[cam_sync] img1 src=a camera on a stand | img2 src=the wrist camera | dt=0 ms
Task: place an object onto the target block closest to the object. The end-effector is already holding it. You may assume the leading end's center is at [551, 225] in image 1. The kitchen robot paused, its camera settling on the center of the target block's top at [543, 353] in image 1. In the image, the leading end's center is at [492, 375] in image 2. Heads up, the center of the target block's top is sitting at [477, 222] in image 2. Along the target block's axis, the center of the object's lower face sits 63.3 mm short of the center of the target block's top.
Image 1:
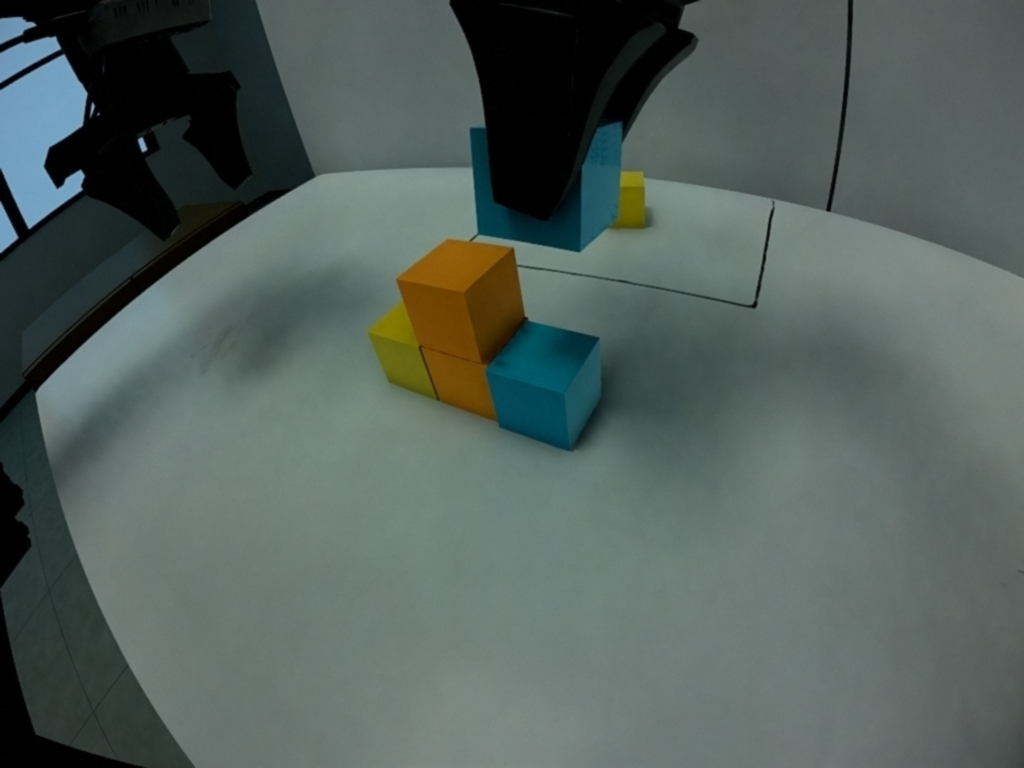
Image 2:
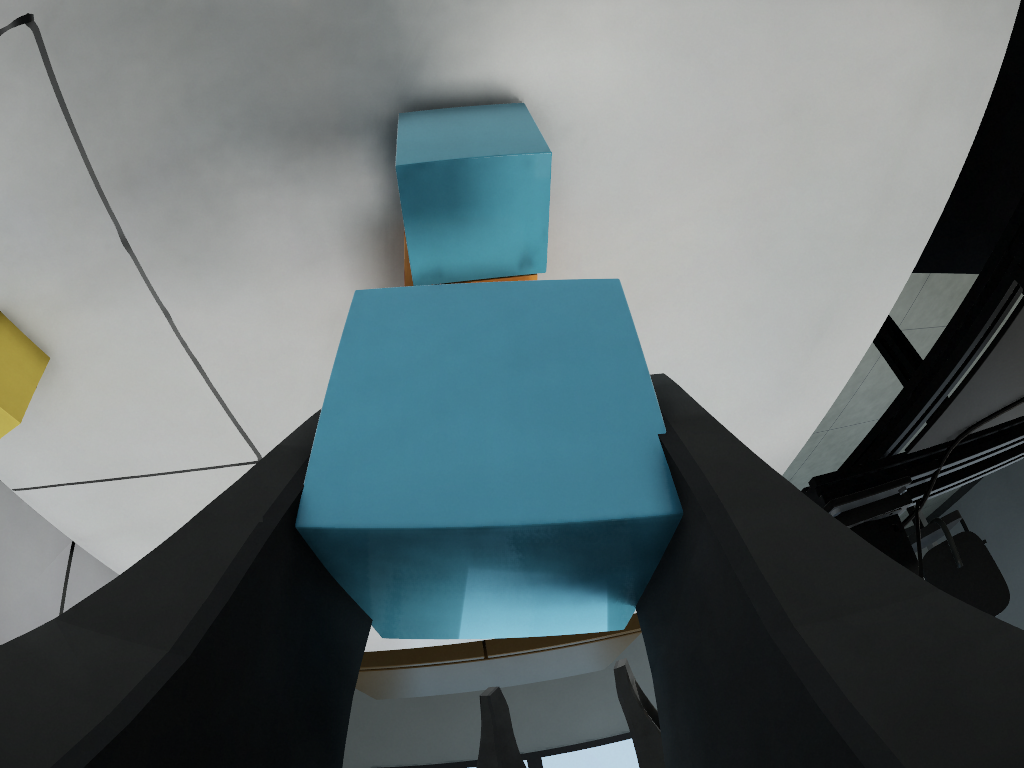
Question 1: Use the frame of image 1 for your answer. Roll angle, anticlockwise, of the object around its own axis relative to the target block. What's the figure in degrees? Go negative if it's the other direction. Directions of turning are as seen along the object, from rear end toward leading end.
1

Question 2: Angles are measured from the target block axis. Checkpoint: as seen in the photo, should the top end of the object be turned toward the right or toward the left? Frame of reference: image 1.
left

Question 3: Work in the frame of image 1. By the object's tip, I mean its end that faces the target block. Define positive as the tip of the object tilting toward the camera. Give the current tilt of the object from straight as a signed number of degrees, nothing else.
4

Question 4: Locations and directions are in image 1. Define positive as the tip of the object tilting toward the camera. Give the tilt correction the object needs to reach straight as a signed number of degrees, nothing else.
-4

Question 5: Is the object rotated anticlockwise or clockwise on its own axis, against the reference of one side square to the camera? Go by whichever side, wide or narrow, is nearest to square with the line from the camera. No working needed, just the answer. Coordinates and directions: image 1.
clockwise

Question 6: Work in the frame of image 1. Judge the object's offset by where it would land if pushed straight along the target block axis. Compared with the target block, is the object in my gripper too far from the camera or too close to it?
It's too close to the camera.

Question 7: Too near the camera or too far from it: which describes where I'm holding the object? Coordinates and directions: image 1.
Too near the camera.

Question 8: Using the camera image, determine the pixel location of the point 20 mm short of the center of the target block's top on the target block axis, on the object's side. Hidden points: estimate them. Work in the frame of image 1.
[538, 318]

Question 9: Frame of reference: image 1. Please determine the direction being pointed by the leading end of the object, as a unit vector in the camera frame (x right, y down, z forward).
[0.04, 0.77, 0.63]

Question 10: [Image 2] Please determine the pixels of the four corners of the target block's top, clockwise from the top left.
[394, 165], [553, 151], [547, 273], [412, 288]

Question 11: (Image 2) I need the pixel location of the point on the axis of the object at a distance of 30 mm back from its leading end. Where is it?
[495, 531]

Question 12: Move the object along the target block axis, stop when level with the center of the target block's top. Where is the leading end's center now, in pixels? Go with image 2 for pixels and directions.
[460, 196]

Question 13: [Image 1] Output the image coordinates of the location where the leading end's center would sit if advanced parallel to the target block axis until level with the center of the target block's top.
[564, 352]
